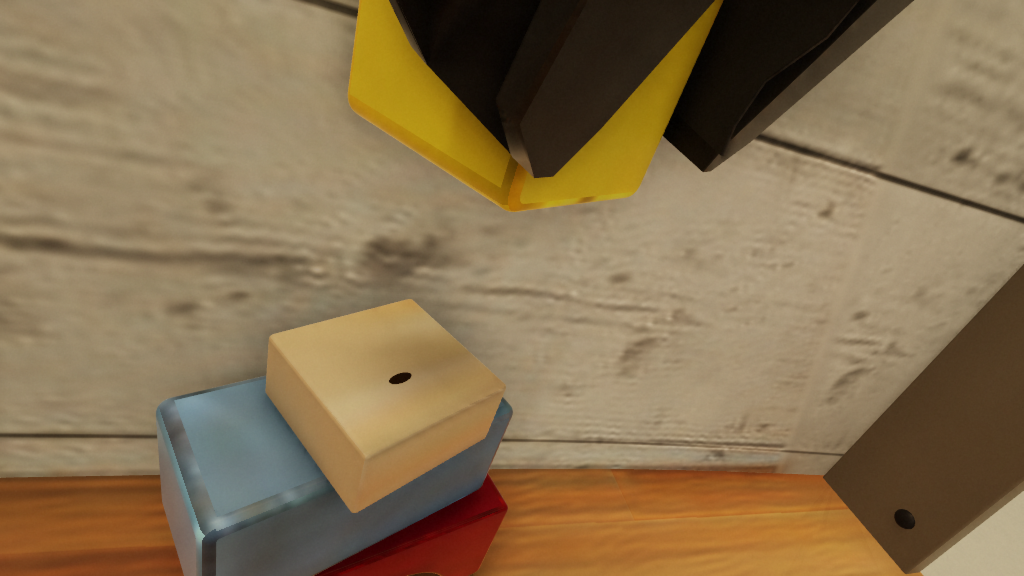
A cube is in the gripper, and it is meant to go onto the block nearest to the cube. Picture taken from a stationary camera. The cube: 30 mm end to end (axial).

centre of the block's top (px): [393, 360]
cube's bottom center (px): [496, 158]
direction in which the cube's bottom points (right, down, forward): [-0.30, 0.83, 0.48]
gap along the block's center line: 40 mm
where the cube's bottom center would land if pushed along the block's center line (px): [431, 376]
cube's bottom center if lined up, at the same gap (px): [447, 139]
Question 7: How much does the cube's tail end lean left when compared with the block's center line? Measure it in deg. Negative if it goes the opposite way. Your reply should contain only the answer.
0
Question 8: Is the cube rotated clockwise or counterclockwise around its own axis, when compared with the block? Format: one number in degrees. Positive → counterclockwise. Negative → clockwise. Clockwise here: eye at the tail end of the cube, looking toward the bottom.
1
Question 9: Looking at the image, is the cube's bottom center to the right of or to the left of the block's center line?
right
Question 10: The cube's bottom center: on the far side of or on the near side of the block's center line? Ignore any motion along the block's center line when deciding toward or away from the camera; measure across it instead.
near side
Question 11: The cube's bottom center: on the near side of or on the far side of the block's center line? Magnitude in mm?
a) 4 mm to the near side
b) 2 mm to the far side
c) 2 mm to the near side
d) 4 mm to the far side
c
